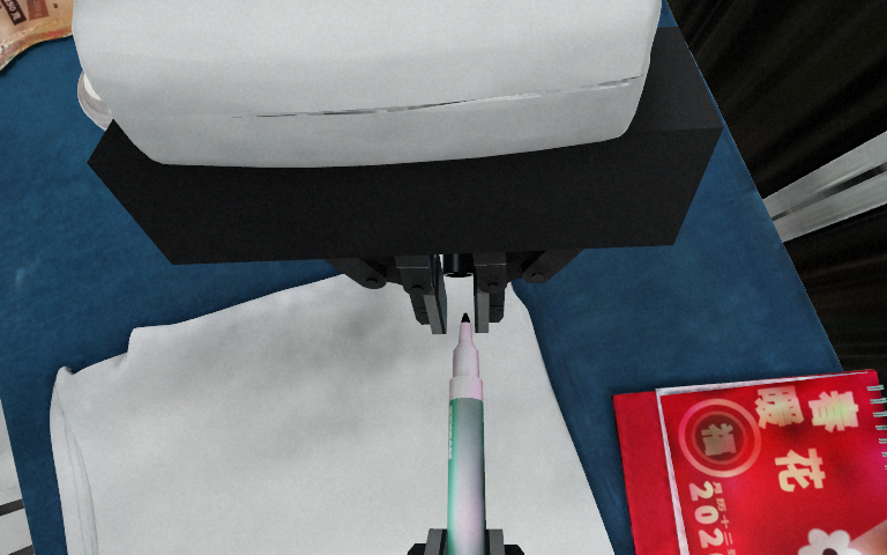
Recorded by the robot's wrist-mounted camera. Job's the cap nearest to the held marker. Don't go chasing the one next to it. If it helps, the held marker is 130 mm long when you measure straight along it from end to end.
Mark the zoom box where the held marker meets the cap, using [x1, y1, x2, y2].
[380, 250, 530, 400]
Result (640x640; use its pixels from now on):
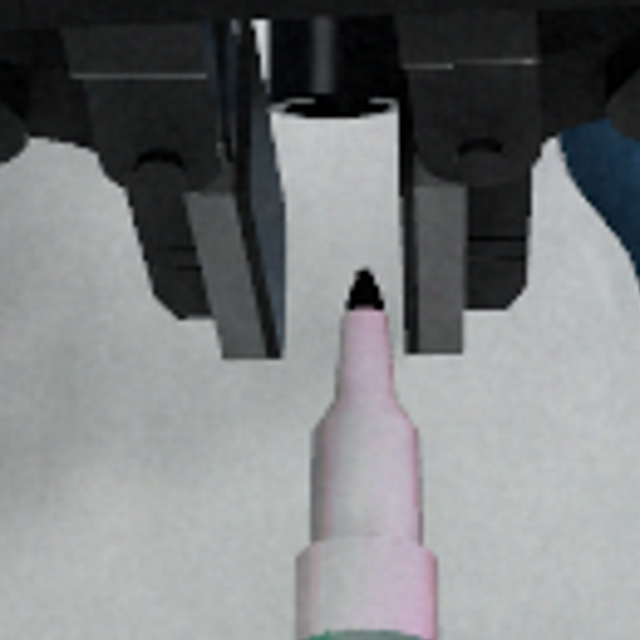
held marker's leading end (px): (364, 271)
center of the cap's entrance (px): (337, 108)
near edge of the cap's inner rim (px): (336, 99)
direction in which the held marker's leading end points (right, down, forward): [0.02, -0.84, 0.54]
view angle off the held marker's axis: 61°
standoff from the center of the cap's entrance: 19 mm
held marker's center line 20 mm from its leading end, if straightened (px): (369, 453)
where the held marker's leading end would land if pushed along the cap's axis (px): (360, 103)
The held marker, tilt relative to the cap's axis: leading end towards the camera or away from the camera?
away
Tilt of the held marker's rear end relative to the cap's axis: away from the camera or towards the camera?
towards
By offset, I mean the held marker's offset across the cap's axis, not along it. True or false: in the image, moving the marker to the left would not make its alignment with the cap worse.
True
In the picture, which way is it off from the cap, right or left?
right
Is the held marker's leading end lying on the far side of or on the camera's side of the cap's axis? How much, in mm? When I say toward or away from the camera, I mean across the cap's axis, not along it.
Can't tell exactly from this view: somewhere between 12 mm to the camera's side and 2 mm to the far side. A closer look or another angle would help.
